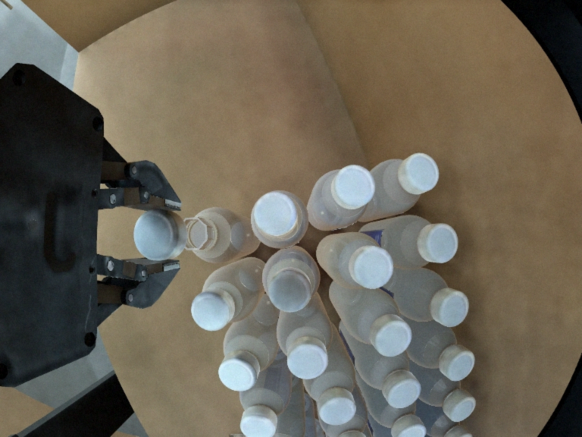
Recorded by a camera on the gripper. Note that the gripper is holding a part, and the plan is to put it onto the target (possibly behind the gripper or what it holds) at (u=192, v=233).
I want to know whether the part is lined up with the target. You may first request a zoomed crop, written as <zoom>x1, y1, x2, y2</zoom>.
<zoom>120, 160, 230, 270</zoom>
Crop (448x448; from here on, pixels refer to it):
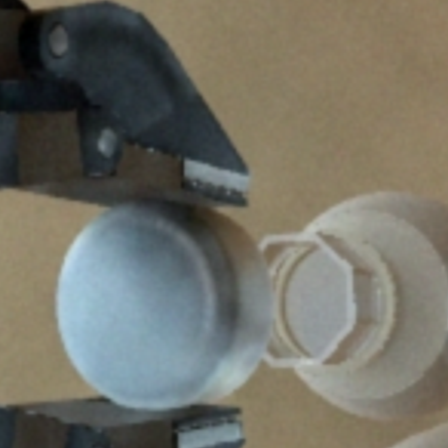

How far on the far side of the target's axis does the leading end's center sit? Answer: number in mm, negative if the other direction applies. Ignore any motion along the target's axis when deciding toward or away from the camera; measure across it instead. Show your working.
Leading end at x=187, y=304, target at x=293, y=299
Gap along the axis ≈ 31.9 mm
Pushed straight on, it lands at x=264, y=307
Its miss has a component of 29.0 px to the far side
Scale that way ≈ 4.69 px/mm
Offset = 29.0 / 4.69 = 6.2 mm
=> 6.2

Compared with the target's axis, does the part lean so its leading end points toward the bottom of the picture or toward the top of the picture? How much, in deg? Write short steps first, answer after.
Leading end at x=187, y=304
10 mm back along its center line: x=161, y=304
If it were straight, that would be at x=158, y=303
The difference has a component of 0.5 px toward the bottom of the picture
At about 6.49 px/mm, that's 0.5 / 6.49 = 0.1 mm
Its rear end leans asin(0.1 / 10) = 1° that way, so its leading end points toward the top of the picture
=> up, 1°
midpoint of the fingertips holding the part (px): x=166, y=304
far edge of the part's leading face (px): x=104, y=300
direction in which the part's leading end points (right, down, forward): [-0.04, 0.07, 1.00]
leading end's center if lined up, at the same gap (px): x=220, y=295
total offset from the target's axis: 6.4 mm
